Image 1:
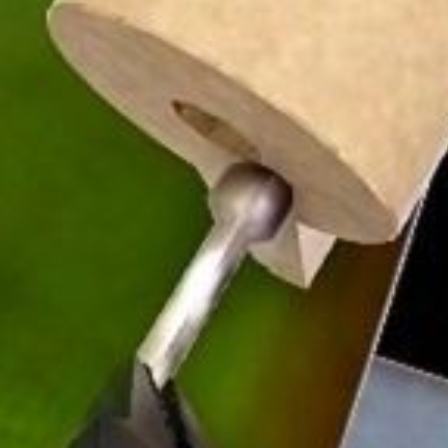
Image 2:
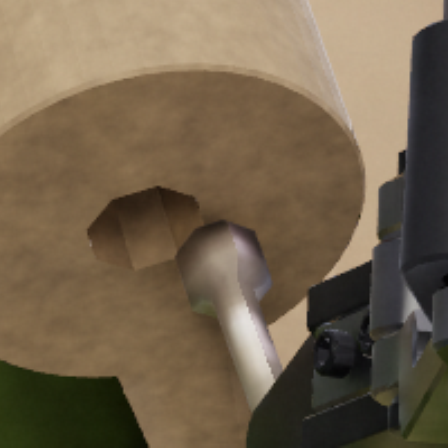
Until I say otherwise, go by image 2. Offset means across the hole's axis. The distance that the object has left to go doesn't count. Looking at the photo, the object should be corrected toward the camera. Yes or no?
Yes

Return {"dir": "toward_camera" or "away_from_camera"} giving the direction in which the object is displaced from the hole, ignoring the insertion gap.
{"dir": "away_from_camera"}

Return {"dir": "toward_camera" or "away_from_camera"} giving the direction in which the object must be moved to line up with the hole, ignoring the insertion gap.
{"dir": "toward_camera"}

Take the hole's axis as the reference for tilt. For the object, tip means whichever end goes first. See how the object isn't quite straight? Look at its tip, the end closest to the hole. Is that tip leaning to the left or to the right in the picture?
Left

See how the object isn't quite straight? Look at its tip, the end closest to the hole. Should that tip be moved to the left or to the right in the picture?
Right

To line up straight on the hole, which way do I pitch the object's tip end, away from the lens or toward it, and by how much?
Toward the lens, 4°

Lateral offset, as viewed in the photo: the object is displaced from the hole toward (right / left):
Right
